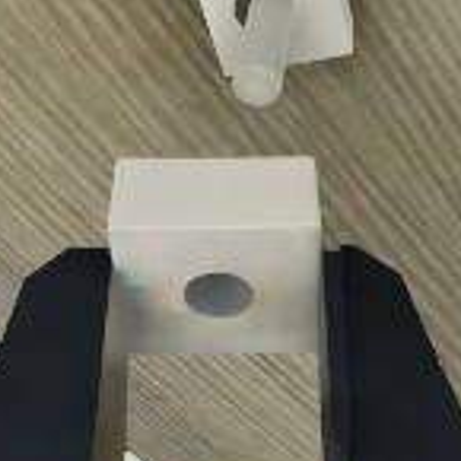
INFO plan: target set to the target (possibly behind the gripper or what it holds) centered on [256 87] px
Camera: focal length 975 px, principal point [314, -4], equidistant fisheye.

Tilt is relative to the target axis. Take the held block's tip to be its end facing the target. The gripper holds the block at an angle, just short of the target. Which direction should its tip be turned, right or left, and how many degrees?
Right, 7 degrees
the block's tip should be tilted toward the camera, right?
no
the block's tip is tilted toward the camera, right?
yes
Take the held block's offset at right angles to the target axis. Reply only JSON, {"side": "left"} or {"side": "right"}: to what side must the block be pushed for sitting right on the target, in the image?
{"side": "right"}
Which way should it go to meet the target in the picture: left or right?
Right
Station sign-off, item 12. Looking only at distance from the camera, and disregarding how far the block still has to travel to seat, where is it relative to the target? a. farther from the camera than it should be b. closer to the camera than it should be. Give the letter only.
a
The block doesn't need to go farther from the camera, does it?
No, it doesn't.
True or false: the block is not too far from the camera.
False
